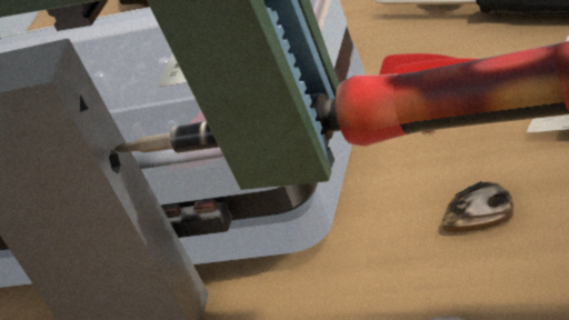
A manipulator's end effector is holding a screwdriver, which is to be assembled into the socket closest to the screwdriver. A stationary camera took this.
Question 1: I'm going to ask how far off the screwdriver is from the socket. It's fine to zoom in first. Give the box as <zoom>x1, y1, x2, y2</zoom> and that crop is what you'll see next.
<zoom>90, 80, 220, 210</zoom>
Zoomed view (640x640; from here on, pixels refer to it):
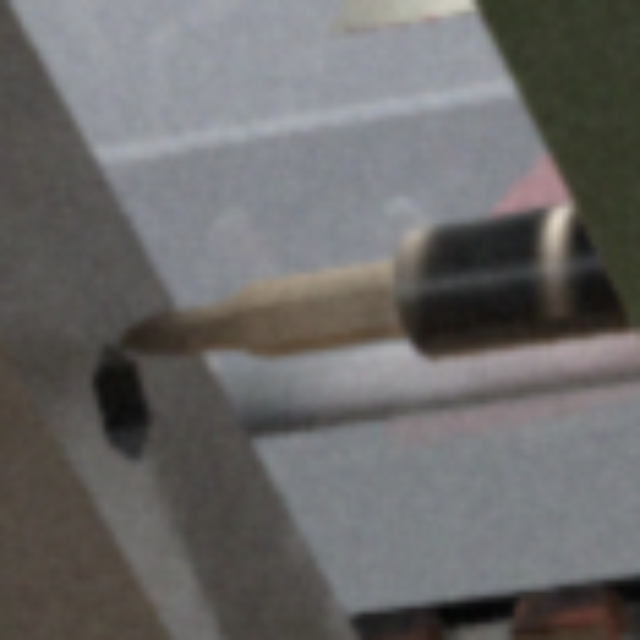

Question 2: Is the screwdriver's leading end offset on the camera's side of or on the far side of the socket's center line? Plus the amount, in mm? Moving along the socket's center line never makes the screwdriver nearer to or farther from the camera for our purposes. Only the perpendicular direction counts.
far side, 1 mm

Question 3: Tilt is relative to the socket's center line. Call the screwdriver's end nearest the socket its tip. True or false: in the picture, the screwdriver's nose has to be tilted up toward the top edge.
False

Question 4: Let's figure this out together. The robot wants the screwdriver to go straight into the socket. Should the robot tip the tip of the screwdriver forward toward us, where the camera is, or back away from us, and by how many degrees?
Forward toward us, 5.1 degrees.

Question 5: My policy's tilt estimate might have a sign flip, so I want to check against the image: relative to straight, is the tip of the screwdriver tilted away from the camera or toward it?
The tip is tilted away from the camera.

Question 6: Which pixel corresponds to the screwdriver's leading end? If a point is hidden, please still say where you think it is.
[122, 342]

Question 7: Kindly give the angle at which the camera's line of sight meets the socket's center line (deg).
64.7 degrees

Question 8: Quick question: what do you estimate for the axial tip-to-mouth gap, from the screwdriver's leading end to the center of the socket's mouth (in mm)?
0 mm

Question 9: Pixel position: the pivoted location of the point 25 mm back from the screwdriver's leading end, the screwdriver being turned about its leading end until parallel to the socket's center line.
[550, 261]

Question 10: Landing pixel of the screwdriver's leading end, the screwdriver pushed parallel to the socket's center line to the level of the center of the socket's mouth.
[117, 343]
